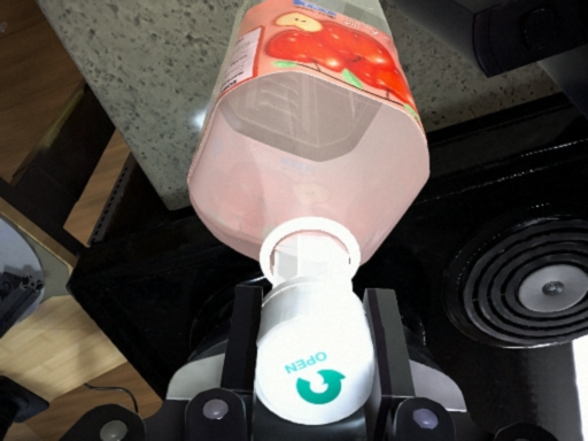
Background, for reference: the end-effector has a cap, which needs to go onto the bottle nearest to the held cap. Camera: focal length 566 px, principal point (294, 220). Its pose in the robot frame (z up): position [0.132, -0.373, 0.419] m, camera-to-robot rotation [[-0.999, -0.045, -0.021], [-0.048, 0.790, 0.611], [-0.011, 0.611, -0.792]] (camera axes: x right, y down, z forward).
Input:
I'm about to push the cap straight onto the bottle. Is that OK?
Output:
Not yet. Tilt the cap's rear end 18.3° to the far side, pivoting on its leading end. Move the cap 5.4 mm to the far side. Then slide it straight on.

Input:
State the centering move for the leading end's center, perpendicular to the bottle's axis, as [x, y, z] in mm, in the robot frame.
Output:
[-0.6, 5.4, 0.0]

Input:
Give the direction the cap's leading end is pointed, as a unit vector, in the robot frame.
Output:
[0.01, 0.32, -0.95]

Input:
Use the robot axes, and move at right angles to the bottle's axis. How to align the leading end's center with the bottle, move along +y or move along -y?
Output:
+y

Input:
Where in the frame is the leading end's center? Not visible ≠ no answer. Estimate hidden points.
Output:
(311, 327)

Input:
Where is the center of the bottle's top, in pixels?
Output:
(311, 304)

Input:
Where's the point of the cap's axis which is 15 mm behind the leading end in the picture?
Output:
(314, 358)

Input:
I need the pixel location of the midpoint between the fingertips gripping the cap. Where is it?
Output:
(312, 311)

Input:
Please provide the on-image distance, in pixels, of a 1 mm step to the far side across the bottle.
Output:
2.4

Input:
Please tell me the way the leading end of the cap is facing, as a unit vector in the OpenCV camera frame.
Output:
[-0.01, -0.33, 0.94]

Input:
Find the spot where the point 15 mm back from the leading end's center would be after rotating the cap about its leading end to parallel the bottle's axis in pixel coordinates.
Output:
(312, 373)
